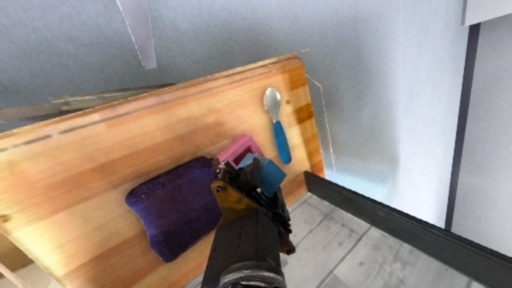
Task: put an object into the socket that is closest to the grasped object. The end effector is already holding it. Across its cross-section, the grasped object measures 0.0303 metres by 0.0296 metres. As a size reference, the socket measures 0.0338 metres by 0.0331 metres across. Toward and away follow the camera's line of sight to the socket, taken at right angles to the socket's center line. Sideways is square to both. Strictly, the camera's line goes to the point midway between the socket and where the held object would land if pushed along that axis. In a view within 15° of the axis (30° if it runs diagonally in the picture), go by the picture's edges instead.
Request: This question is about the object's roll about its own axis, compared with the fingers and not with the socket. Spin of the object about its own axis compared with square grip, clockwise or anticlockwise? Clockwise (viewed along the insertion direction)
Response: anticlockwise
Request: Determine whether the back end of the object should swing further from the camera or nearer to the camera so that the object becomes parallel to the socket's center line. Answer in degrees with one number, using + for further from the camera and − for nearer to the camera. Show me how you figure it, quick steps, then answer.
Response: If it were straight, the object would be seen about 32° from end-on
It's seen about 25° from end-on
Its back end leans 32 - 25 = 7° nearer to the camera, so its leading end points further from the camera
Answer: 7
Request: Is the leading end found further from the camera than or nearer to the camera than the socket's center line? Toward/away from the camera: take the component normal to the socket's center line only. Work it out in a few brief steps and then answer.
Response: Leading end at (249, 167), socket at (247, 160)
Gap along the axis ≈ 4.7 mm
Pushed straight in, it lands at (248, 166)
Its miss has a component of 2.9 px further from the camera
Scale that way ≈ 0.61 px/mm
Offset = 2.9 / 0.61 = 4.8 mm
Answer: further
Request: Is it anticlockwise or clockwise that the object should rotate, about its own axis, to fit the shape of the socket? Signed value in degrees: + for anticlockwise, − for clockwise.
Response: -10
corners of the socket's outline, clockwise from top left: (231, 160), (250, 144), (262, 161), (245, 177)
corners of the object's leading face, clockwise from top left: (248, 151), (263, 164), (250, 181), (234, 169)
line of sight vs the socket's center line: 30°
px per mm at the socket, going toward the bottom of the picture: 0.7
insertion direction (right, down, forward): [-0.49, -0.15, 0.86]
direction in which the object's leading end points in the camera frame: [-0.40, -0.07, 0.91]
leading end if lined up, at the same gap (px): (249, 161)
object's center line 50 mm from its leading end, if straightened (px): (269, 179)
